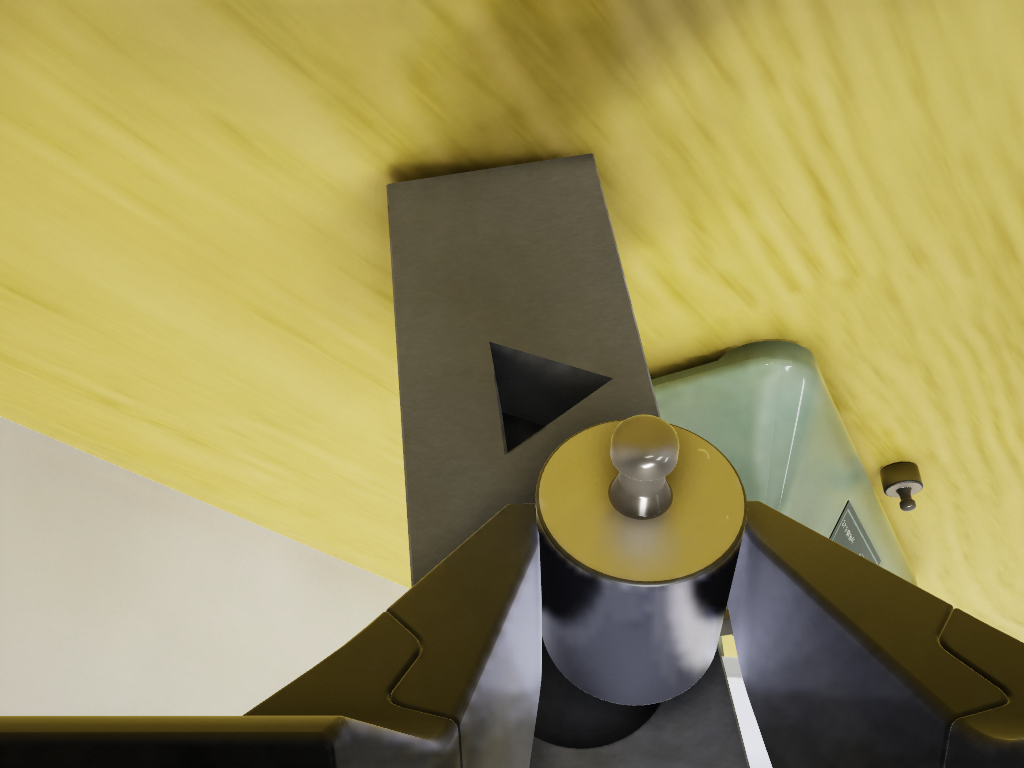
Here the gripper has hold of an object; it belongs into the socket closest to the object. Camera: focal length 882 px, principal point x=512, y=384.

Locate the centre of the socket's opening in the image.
x=578, y=648
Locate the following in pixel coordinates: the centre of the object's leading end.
x=628, y=621
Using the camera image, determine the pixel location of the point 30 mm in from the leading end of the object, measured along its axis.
x=642, y=475
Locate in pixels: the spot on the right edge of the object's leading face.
x=718, y=626
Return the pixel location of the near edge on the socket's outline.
x=576, y=748
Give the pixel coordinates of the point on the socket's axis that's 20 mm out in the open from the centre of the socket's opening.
x=574, y=596
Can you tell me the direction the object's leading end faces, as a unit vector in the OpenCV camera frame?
[0.04, 0.71, 0.70]
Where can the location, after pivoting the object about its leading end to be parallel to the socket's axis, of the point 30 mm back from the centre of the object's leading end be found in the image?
x=636, y=528
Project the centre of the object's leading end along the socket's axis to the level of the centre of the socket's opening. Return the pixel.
x=628, y=628
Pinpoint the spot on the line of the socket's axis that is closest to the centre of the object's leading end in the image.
x=578, y=643
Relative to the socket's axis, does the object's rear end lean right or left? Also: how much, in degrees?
right, 1.3 degrees
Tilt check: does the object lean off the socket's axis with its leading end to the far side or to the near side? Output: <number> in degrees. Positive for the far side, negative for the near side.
-12.4
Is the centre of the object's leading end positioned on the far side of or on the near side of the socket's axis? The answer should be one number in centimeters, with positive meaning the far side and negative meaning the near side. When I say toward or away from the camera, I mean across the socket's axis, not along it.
0.30
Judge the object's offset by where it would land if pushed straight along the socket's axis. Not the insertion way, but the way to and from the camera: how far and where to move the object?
3.0 mm closer to the camera
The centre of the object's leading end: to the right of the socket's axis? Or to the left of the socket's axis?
right
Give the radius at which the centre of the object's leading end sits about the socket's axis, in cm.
0.72 cm
